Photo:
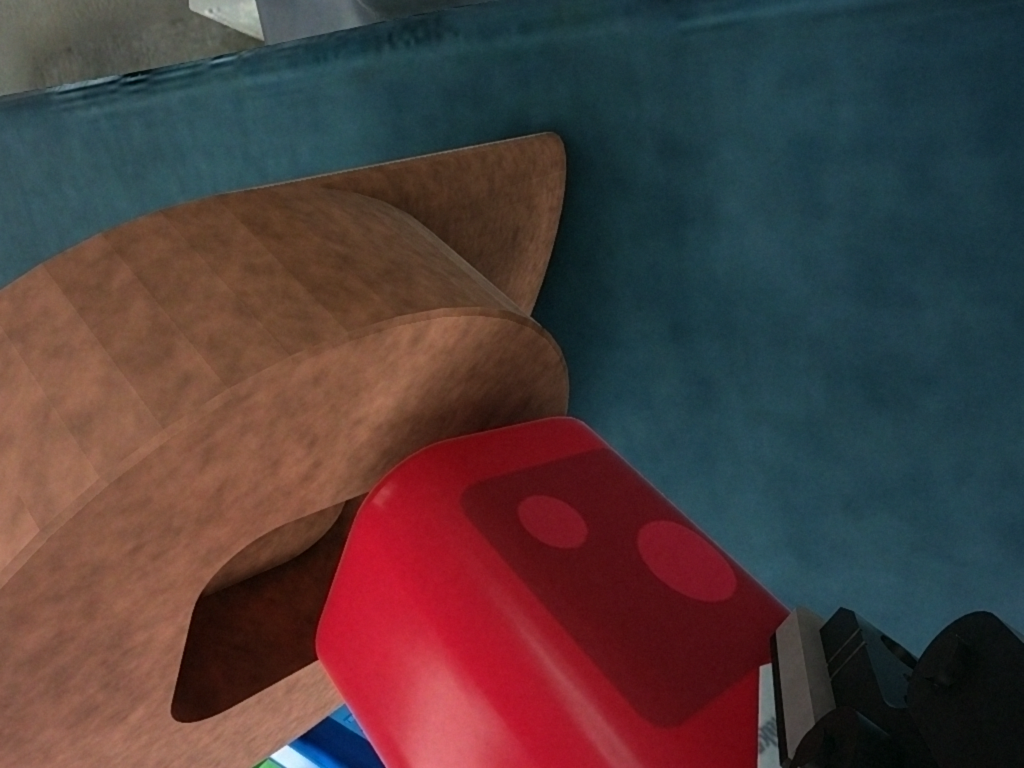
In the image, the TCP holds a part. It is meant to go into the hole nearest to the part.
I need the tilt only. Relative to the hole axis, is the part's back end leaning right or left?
left
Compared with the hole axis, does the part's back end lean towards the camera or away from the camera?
towards
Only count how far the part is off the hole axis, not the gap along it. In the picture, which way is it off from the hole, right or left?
right
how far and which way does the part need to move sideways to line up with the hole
29.4 mm left
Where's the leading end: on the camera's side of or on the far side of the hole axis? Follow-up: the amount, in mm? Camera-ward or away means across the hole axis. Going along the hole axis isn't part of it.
camera's side, 5.3 mm
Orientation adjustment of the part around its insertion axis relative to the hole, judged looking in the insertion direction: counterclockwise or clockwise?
counterclockwise
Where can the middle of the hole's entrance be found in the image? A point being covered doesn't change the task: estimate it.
[320, 594]
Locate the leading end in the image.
[450, 529]
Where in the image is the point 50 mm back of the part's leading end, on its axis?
[609, 718]
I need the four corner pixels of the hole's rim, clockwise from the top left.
[205, 554], [468, 453], [391, 619], [161, 746]
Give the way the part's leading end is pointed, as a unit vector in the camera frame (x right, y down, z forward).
[-0.62, -0.58, 0.53]
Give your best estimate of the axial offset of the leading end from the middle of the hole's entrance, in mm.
10.4 mm
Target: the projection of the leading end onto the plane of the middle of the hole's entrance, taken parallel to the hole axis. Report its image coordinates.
[420, 496]
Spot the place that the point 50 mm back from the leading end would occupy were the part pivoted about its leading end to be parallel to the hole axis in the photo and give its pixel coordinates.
[618, 715]
